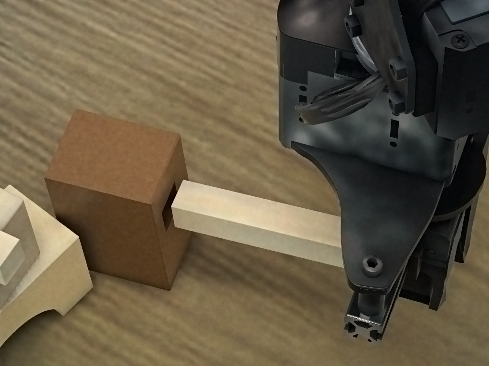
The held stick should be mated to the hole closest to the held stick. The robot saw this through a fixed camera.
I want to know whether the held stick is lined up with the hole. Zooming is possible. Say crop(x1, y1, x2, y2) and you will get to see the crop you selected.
crop(120, 120, 310, 310)
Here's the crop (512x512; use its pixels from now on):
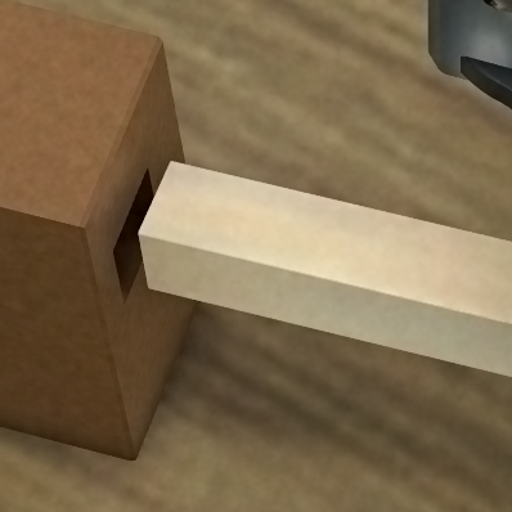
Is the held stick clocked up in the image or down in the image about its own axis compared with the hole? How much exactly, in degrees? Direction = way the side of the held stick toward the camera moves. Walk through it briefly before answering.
Across its leading end, its midline runs from (142, 261) to (175, 188)
Matched to the hole, that would run from (142, 263) to (174, 185)
So it's rolled about 5° up in the image
Answer: 5° up
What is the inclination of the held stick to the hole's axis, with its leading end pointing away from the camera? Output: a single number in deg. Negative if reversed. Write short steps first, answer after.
Leading end at (158, 224)
30 mm back along its center line: (420, 287)
If it were straight, that would be at (421, 290)
The difference has a component of 1.6 px toward the camera
At about 1.97 px/mm, that's 1.6 / 1.97 = 0.8 mm
Its tail end leans asin(0.8 / 30) = 2° that way, so its leading end points away from the camera
Answer: 2
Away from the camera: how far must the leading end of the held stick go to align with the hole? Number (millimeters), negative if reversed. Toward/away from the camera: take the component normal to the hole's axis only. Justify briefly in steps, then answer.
Leading end at (158, 224), hole at (136, 236)
Gap along the axis ≈ 3.1 mm
Pushed straight in, it lands at (132, 217)
Its miss has a component of 8.0 px toward the camera
Scale that way ≈ 2.44 px/mm
Offset = 8.0 / 2.44 = 3.3 mm
Answer: 3.3
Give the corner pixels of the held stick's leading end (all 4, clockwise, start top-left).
(170, 159), (180, 216), (147, 289), (137, 232)
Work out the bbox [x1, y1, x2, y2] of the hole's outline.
[112, 166, 158, 305]
